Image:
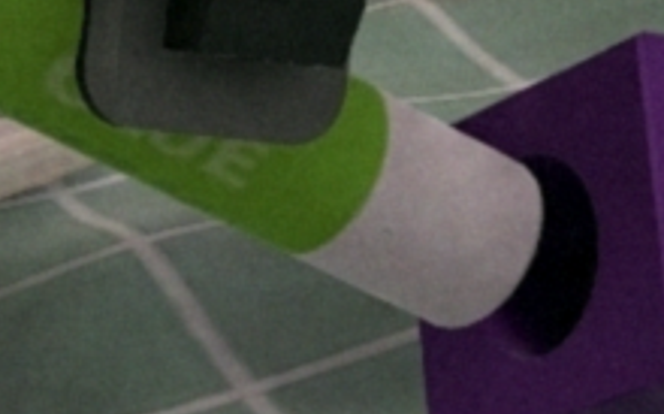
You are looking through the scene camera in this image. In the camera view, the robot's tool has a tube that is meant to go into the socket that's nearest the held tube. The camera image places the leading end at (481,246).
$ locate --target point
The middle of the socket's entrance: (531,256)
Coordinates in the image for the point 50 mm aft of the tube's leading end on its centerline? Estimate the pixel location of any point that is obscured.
(40,23)

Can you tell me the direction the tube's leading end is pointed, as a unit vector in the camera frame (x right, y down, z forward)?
[0.81, 0.36, 0.46]

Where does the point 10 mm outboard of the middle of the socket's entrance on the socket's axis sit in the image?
(441,247)

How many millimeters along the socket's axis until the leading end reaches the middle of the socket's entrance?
3.3 mm

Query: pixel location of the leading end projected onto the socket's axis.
(501,253)

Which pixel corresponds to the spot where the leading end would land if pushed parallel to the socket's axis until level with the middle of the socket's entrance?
(511,249)

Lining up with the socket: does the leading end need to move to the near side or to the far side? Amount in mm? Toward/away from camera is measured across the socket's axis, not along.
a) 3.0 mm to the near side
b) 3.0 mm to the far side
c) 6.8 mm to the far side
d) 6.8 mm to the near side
a

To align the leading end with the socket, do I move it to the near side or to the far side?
near side

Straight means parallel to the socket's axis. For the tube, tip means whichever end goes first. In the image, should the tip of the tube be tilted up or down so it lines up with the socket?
up

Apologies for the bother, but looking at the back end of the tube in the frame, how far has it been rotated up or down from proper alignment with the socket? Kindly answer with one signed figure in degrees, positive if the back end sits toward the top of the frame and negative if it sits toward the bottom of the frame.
+17°
